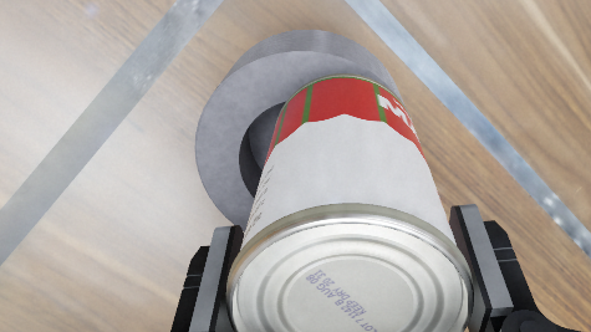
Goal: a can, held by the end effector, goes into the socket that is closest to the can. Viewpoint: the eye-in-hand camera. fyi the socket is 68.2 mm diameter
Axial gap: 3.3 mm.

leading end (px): (344, 144)
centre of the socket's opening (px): (308, 167)
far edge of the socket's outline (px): (308, 223)
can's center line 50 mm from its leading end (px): (346, 205)
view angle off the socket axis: 28°
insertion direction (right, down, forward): [-0.04, -0.57, 0.82]
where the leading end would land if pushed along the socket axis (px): (344, 141)
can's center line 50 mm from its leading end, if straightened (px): (348, 202)
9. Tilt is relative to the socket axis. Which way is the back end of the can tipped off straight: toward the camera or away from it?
The back end is tipped away from the camera.
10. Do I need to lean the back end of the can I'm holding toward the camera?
Yes.
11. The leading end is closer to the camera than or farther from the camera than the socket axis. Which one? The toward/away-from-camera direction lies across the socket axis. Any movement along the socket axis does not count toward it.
closer
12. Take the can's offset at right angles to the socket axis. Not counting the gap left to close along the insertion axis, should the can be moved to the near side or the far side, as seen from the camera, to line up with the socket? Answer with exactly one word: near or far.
far
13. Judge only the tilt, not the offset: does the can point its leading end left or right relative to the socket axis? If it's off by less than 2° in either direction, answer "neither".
neither
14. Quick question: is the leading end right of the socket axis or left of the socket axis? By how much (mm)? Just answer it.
right, 17.3 mm
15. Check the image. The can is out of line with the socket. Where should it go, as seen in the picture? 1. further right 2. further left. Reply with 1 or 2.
2
